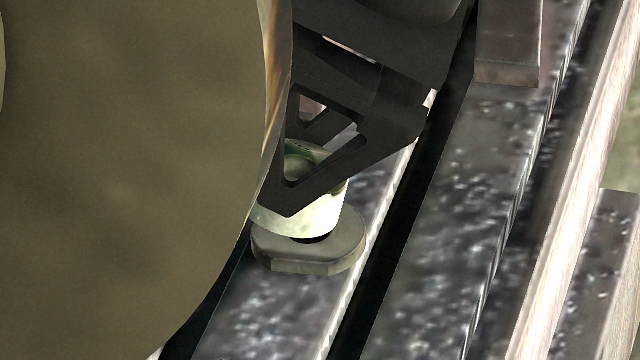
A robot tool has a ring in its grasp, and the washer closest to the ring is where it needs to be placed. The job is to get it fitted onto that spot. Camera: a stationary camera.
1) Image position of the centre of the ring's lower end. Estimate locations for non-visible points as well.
[288, 208]

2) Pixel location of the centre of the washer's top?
[308, 229]

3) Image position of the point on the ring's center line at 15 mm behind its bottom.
[296, 178]

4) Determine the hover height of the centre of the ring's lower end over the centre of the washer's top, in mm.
8.5

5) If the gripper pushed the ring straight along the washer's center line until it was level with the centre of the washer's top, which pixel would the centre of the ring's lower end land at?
[289, 225]

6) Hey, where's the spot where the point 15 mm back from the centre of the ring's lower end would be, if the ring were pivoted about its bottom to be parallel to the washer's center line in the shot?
[286, 178]

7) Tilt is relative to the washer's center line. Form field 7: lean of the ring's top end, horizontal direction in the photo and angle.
Right, 15°

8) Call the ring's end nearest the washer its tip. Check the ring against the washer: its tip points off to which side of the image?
Left

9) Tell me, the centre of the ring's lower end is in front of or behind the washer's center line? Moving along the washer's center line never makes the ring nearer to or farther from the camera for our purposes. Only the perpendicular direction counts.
Behind

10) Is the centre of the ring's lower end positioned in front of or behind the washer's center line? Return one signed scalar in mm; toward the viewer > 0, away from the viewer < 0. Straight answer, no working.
-3.0

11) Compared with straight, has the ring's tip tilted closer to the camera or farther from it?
Closer to the camera.

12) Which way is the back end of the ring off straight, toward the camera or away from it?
Away from the camera, by 4°.
